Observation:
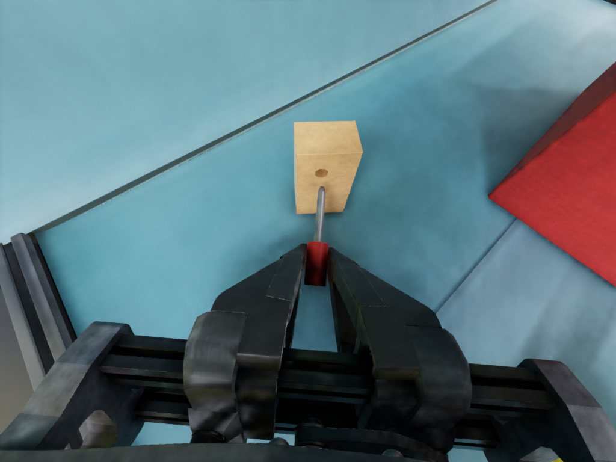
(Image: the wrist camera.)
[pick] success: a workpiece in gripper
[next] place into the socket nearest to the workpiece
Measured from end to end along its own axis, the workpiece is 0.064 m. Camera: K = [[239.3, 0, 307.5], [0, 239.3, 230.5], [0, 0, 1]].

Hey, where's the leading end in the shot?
(322, 186)
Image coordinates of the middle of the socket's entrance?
(321, 173)
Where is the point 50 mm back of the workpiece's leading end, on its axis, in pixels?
(316, 262)
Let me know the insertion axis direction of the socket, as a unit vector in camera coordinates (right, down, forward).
[-0.08, -0.89, 0.44]
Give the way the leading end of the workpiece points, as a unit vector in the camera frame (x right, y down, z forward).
[0.08, -0.98, 0.20]
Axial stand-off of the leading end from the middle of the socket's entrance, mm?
7 mm
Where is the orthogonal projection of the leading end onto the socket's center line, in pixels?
(322, 182)
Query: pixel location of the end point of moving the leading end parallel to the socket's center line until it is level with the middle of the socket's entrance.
(320, 178)
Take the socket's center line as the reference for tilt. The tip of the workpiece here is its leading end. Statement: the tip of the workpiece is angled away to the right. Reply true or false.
true
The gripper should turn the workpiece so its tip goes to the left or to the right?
So the tip goes to the left.
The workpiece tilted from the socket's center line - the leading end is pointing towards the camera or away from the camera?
Towards
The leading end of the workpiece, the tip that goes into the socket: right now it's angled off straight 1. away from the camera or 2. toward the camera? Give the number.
2
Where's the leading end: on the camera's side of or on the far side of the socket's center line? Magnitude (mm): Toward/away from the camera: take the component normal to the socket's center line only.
Far side, 5 mm
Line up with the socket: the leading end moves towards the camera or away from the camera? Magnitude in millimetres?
Towards, 5 mm
